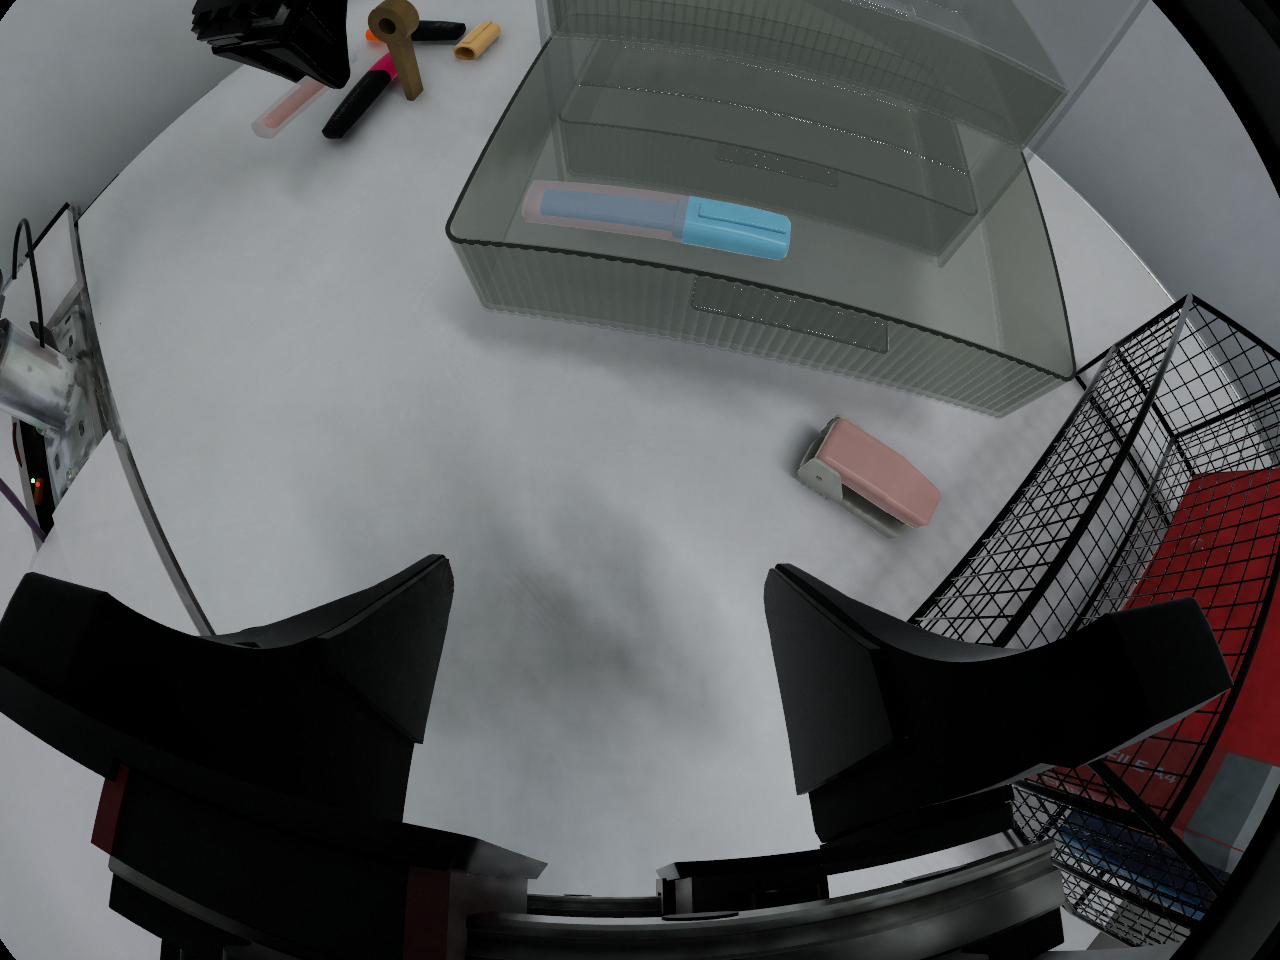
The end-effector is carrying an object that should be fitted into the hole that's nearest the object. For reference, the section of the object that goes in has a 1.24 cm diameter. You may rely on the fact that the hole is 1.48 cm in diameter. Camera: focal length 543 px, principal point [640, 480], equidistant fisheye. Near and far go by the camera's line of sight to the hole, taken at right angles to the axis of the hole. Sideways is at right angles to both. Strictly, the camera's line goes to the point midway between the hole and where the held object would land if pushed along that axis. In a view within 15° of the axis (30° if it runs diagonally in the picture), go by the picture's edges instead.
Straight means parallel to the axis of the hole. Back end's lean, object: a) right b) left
b
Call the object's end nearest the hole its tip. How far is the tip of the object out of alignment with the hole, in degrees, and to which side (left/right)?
6.8 degrees, right
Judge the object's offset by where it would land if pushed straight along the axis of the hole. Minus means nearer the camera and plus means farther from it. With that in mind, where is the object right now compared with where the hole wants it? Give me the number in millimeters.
-2.5 mm
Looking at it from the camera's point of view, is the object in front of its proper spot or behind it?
front
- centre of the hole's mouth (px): [387, 26]
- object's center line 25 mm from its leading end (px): [332, 69]
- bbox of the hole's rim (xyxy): [378, 18, 395, 34]
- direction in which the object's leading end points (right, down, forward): [0.39, -0.87, 0.31]
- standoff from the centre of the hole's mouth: 34.5 mm
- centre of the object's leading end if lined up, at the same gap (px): [357, 52]
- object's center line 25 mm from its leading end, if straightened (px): [335, 71]
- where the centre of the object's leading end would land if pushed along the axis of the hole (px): [387, 23]
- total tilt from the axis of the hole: 6.9°
